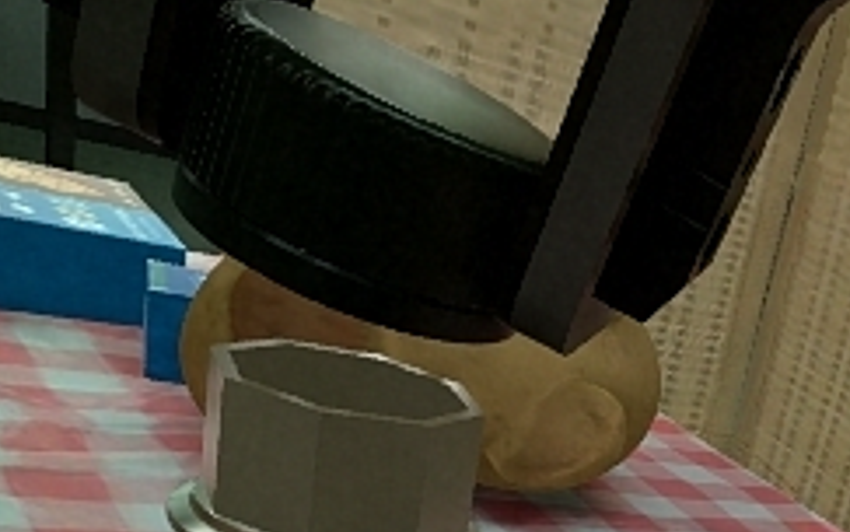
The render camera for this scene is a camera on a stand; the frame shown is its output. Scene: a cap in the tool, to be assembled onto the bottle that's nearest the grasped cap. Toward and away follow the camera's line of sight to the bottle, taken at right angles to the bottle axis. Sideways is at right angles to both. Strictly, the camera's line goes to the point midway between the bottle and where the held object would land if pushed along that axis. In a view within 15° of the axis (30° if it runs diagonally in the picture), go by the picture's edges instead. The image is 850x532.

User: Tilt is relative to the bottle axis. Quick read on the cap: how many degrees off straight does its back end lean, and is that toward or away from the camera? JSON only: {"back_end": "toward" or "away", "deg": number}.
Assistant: {"back_end": "toward", "deg": 7.6}
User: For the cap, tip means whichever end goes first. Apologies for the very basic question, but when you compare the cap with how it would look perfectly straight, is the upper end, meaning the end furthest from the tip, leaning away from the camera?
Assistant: No
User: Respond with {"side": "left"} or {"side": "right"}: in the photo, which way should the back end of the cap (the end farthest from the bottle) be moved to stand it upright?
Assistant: {"side": "left"}
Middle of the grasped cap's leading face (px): (357, 261)
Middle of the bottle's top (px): (352, 380)
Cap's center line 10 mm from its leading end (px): (389, 161)
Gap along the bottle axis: 11.6 mm
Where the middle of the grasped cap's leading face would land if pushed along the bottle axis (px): (343, 381)
